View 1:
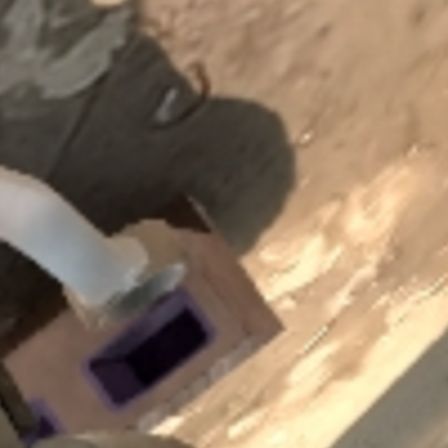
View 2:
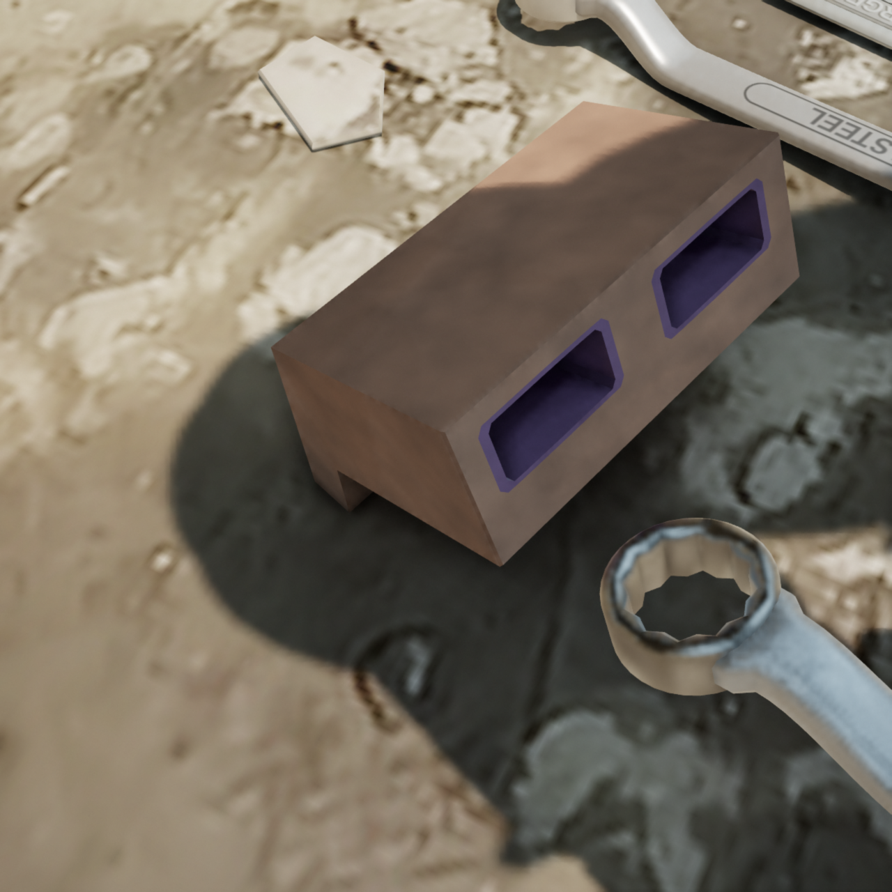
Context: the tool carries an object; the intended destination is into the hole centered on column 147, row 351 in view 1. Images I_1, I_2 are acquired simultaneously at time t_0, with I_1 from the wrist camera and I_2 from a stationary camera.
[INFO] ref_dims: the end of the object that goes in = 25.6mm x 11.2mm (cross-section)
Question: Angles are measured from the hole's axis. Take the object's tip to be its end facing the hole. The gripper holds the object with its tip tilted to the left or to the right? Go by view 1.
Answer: The tip is tilted to the right.
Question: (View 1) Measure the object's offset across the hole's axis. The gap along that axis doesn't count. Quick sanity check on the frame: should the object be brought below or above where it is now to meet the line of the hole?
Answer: Below
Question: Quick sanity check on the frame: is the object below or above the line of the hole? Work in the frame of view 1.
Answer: Above
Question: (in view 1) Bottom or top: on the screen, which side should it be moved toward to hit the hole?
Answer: bottom
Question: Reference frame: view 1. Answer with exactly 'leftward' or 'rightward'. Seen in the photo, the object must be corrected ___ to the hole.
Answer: leftward
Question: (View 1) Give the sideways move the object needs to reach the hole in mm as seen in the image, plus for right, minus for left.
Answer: -7 mm
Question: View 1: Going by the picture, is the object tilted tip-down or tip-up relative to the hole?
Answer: tip-down
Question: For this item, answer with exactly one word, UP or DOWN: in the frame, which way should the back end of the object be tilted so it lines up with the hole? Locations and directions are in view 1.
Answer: DOWN
